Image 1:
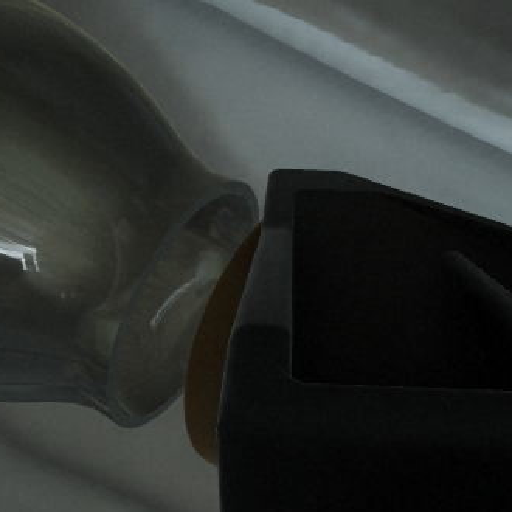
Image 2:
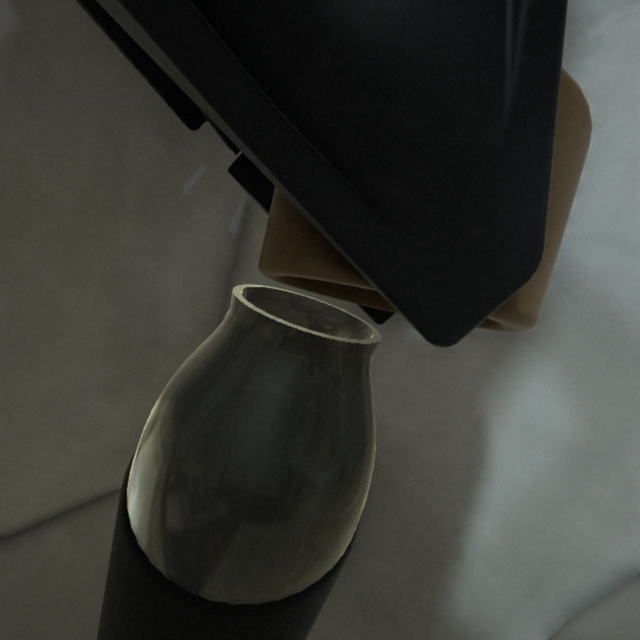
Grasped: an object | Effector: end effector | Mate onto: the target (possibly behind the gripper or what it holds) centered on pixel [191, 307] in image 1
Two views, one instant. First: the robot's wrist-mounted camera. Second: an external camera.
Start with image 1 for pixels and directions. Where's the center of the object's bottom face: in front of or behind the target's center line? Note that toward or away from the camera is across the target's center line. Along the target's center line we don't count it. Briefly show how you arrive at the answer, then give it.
Image 1: leading end at (275, 329), target at (191, 307)
Image 2: leading end at (377, 303), target at (310, 309)
Let g be the gap along the axis, d the offset away from image 1's camera, and s the offset downward in image 1
s ≈ -3.0 mm
In image 1 it looks 14.7 mm out along the axis: 0.94 g + 0.35 d + 0.01 s = 14.7
In image 2 it looks 13.2 mm across the axis (right is positive): 0.58 d - 0.82 s = 13.2
Solving: g = 8.8 mm, d = 18.5 mm
=> behind
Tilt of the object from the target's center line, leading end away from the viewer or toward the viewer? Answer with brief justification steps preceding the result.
If it were straight, the object would be seen about 76° from end-on
It's seen about 64° from end-on
Its tail end leans 76 - 64 = 12° toward the viewer, so its leading end points away from the viewer
=> away
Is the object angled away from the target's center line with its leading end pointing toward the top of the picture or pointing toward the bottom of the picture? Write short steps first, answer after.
Leading end at (275, 329)
10 mm back along its center line: (324, 351)
If it were straight, that would be at (326, 354)
The difference has a component of 2.0 px toward the top of the picture
At about 5.86 px/mm, that's 2.0 / 5.86 = 0.3 mm
Its tail end leans asin(0.3 / 10) = 2° that way, so its leading end points toward the bottom of the picture
=> down
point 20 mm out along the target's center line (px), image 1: (307, 366)
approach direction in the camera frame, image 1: [-0.87, -0.43, 0.25]
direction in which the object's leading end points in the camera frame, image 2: [-0.23, 0.97, 0.06]
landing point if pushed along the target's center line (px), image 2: (362, 340)
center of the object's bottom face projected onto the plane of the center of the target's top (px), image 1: (233, 308)
